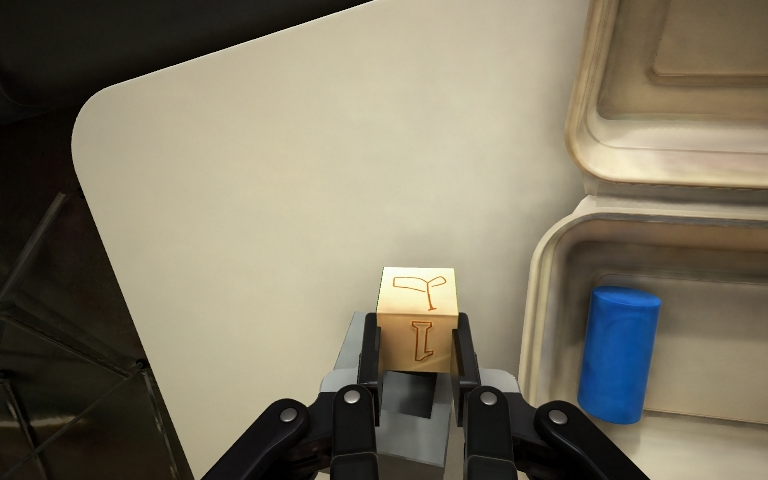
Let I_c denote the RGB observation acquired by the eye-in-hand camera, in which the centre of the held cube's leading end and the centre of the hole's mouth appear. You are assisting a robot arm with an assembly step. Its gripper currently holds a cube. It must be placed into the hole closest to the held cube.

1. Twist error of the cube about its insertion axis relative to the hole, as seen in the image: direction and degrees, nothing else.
counterclockwise 8.2°
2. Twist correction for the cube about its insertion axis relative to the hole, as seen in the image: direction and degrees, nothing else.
clockwise 8.2°
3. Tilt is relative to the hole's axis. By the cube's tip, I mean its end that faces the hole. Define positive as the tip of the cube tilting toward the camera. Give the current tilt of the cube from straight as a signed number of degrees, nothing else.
9.1
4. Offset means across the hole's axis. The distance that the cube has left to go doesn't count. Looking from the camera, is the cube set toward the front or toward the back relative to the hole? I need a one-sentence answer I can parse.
It is set toward the back.
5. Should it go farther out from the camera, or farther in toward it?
Farther in toward the camera, 3.1 mm.
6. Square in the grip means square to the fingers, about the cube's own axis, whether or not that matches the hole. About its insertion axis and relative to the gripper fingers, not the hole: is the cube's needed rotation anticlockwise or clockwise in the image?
anticlockwise
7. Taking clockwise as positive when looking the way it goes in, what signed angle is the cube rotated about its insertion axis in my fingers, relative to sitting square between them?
2.8°
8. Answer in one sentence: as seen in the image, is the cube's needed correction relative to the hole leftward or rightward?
Its needed correction is leftward.
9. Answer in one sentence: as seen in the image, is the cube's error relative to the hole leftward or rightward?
Its error is rightward.
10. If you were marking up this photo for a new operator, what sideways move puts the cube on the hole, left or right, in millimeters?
Left, 7.6 mm
